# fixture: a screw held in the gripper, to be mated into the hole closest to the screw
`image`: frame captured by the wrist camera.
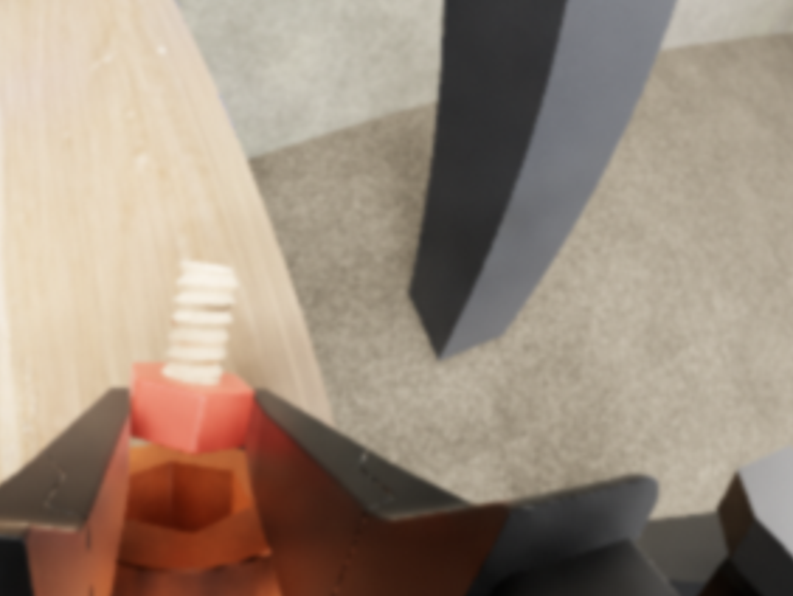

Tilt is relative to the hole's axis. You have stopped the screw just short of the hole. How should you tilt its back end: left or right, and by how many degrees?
Left, 10°

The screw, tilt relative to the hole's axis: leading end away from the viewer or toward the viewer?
toward

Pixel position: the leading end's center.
(181, 431)

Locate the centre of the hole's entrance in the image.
(180, 492)

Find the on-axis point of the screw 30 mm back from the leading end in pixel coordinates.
(206, 290)

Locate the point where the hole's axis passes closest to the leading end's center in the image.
(180, 431)
